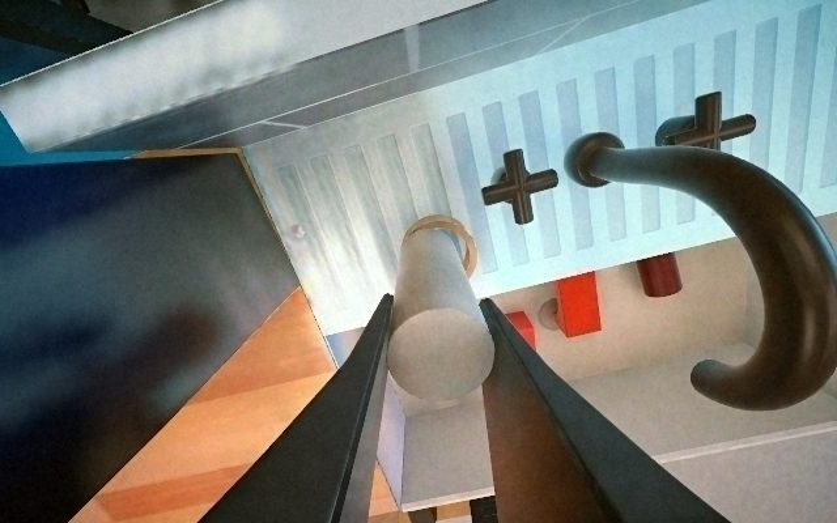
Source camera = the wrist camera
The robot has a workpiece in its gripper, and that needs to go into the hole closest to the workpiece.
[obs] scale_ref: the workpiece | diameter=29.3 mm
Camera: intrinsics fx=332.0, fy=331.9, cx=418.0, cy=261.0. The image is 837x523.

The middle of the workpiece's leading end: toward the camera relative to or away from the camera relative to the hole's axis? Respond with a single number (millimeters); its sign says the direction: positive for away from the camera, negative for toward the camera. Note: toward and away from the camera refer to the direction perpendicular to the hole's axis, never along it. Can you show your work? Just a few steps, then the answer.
Leading end at (428,255), hole at (438,258)
Gap along the axis ≈ 0.3 mm
Pushed straight in, it lands at (428,255)
Its miss has a component of 4.1 px toward the camera
Scale that way ≈ 1.82 px/mm
Offset = 4.1 / 1.82 = 2.3 mm
Answer: -2.3

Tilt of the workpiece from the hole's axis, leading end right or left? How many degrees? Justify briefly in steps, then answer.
Leading end at (428,255)
50 mm back along its center line: (433,297)
If it were straight, that would be at (431,298)
The difference has a component of 2.1 px right
At about 2.66 px/mm, that's 2.1 / 2.66 = 0.8 mm
Its tail end leans asin(0.8 / 50) = 1° that way, so its leading end points left
Answer: Left, 1°

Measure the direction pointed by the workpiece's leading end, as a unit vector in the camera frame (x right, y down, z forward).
[-0.01, -0.32, 0.95]

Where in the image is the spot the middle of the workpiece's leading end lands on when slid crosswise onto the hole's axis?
(438,258)
